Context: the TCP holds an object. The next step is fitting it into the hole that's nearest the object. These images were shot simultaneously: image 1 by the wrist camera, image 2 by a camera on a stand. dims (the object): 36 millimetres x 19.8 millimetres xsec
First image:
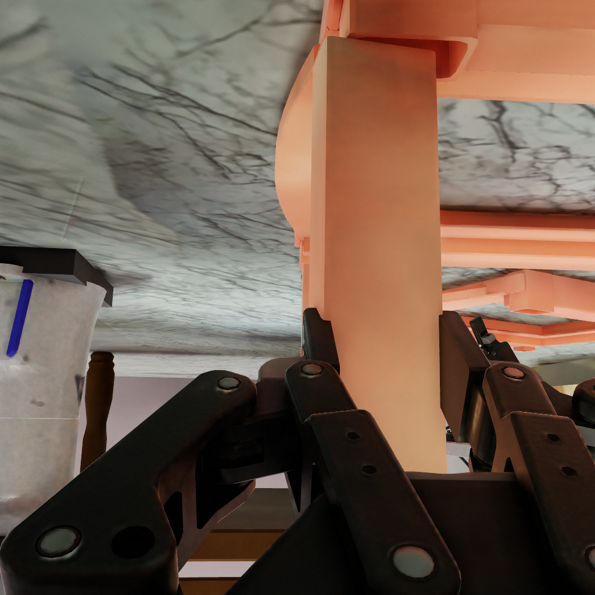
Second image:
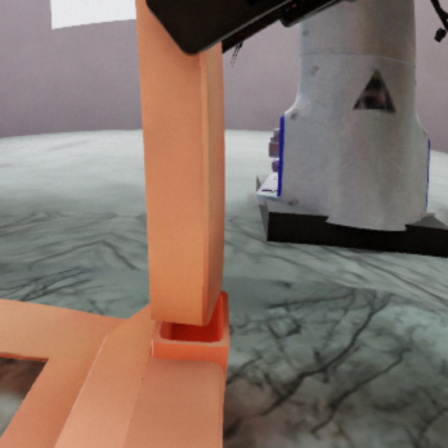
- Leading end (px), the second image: [189, 299]
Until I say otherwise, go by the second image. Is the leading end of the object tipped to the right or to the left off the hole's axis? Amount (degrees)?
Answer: Right, 1 degree
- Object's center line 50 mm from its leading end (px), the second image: [188, 160]
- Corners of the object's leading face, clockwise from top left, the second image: [174, 278], [223, 282], [207, 326], [148, 319]
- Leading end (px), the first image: [372, 61]
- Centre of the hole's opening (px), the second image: [193, 313]
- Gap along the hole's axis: 0 mm
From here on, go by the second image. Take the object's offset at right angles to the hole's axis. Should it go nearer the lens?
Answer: Yes
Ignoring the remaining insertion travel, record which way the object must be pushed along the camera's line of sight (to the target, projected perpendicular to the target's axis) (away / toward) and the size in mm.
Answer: Toward, 10 mm
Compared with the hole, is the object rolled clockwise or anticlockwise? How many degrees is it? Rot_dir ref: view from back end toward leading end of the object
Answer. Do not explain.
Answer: Clockwise, 9 degrees
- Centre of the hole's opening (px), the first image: [405, 58]
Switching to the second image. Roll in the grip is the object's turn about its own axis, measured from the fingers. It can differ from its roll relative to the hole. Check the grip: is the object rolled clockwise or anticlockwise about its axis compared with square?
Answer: Clockwise
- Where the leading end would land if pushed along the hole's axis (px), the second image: [189, 300]
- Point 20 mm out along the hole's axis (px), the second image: [195, 258]
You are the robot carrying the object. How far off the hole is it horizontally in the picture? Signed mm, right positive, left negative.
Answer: -2 mm
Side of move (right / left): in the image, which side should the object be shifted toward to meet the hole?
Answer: Right
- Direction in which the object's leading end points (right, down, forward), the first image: [0.02, -0.98, 0.19]
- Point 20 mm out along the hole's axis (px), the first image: [406, 115]
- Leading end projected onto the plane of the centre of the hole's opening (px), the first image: [372, 61]
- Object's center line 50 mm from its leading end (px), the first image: [373, 209]
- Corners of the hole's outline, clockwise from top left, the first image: [352, 35], [472, 41], [452, 79], [344, 74]
